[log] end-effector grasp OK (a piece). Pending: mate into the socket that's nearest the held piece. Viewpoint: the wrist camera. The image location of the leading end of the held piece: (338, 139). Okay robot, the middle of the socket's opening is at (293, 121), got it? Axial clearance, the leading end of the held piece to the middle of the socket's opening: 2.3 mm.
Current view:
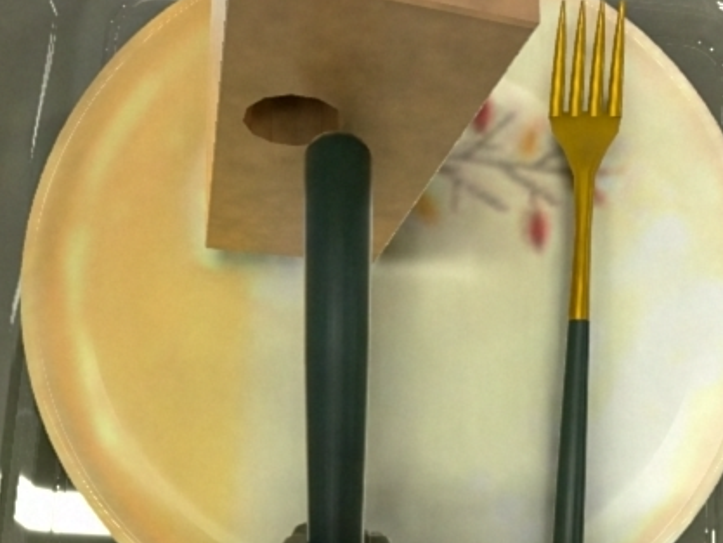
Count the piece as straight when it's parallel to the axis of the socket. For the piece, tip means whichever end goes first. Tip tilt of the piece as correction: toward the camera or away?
As correction, the tip should be tilted 3° toward the camera.
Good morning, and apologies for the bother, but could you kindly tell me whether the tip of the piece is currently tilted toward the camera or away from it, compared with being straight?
Away
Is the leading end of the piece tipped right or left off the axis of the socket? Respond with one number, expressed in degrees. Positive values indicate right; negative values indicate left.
1
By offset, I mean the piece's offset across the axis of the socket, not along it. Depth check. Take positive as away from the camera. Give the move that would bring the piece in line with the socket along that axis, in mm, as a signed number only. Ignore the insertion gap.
-1.7
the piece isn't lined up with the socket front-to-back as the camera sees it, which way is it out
back, away from the camera
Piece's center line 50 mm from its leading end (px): (336, 389)
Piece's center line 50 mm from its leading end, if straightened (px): (340, 393)
